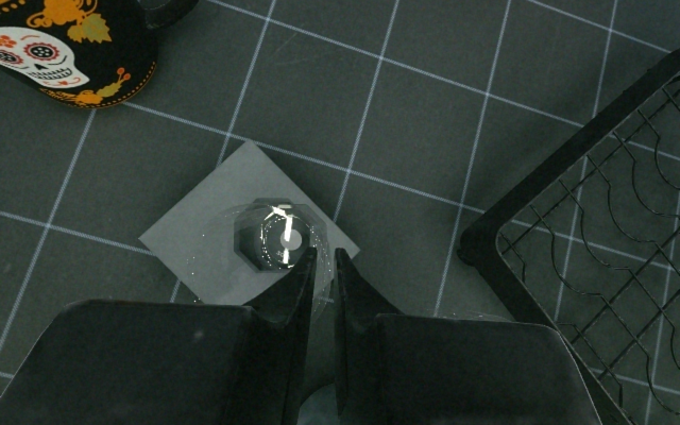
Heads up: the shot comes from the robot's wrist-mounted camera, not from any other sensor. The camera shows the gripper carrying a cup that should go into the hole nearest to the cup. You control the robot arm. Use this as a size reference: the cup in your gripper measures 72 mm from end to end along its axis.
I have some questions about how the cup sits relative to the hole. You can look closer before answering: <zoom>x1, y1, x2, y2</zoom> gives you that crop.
<zoom>190, 120, 390, 320</zoom>
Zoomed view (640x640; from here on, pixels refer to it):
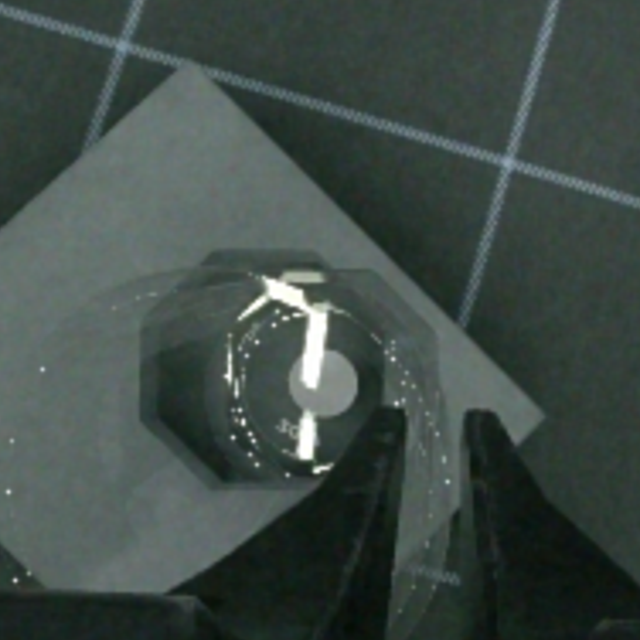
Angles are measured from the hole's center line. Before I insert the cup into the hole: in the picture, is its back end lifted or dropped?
Dropped
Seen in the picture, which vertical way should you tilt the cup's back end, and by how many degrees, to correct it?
Up, 15°
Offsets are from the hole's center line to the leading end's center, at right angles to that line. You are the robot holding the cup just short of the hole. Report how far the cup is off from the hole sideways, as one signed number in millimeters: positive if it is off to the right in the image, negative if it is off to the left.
+14.6 mm
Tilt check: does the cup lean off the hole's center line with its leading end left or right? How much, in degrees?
11° right
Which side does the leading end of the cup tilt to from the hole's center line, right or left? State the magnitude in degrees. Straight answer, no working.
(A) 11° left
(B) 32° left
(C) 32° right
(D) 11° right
D
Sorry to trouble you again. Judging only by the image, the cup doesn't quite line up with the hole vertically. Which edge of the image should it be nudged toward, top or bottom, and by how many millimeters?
Top, 1.7 mm
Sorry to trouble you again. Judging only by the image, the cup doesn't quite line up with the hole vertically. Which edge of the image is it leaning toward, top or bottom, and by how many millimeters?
Bottom, 1.7 mm
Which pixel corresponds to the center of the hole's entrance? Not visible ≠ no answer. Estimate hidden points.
(263, 368)
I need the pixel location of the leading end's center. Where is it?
(331, 375)
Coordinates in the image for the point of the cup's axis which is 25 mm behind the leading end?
(301, 408)
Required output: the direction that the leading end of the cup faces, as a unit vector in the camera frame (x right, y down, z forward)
[0.07, -0.16, 0.98]
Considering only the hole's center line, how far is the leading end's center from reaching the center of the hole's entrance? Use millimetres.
Hard to tell when looking along the axis: roughly 0 to 19 mm. A look from the side would settle it.
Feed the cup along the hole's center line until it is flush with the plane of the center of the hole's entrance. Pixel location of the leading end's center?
(332, 376)
